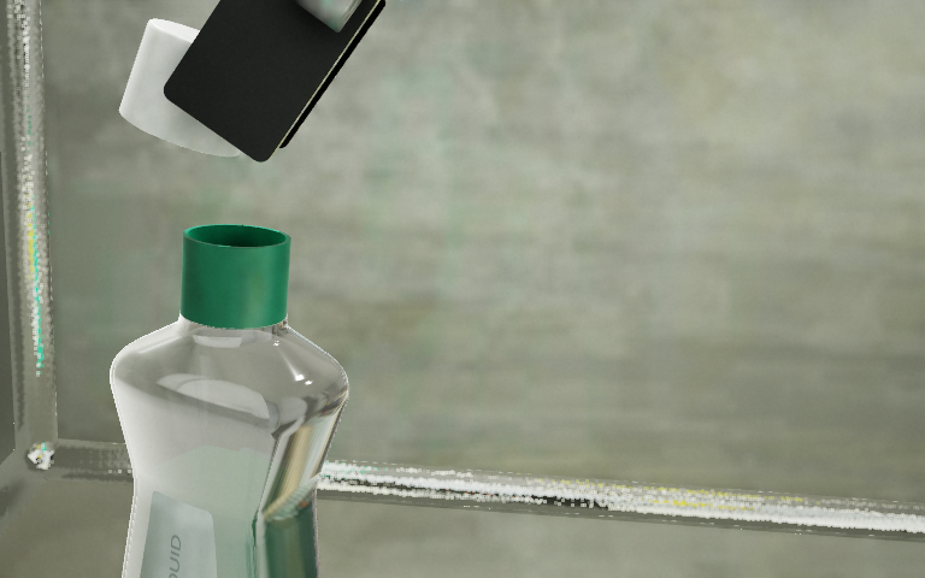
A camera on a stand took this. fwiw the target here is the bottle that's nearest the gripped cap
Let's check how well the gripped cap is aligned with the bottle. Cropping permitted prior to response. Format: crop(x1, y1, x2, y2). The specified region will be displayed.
crop(0, 0, 390, 390)
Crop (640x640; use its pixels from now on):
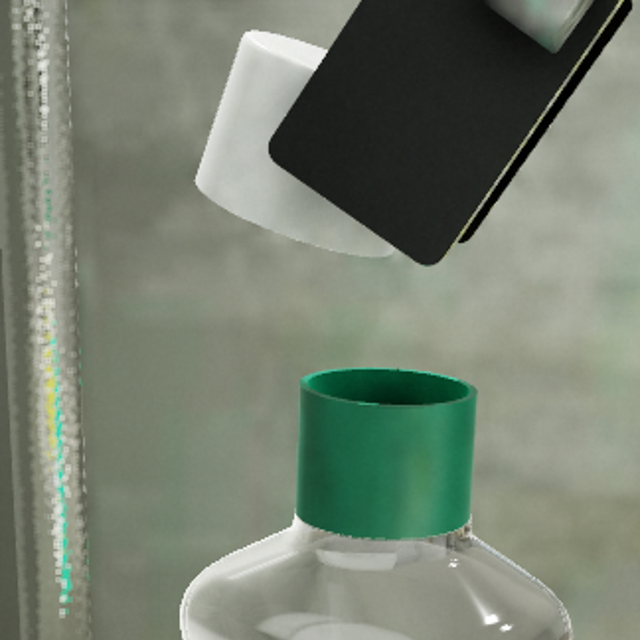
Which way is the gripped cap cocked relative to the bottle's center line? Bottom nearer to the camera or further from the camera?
Further
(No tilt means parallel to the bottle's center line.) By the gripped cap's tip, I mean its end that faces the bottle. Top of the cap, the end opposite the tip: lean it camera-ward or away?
Away
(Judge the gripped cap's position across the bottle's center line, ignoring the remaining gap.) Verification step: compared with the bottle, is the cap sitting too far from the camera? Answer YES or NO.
YES
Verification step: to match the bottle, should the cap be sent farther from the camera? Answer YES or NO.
NO
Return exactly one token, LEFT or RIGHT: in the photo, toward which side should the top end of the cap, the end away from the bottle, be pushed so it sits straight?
LEFT
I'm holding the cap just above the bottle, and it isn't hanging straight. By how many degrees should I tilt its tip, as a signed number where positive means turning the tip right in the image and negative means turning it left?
16°
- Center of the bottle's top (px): (389,386)
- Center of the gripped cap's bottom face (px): (296,216)
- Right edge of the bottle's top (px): (478,390)
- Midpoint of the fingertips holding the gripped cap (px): (368,193)
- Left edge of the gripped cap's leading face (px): (194,180)
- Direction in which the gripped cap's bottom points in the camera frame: [-0.39, 0.89, 0.25]
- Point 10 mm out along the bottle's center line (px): (393,301)
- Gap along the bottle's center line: 17.7 mm
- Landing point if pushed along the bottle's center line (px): (292,365)
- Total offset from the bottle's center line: 14.2 mm
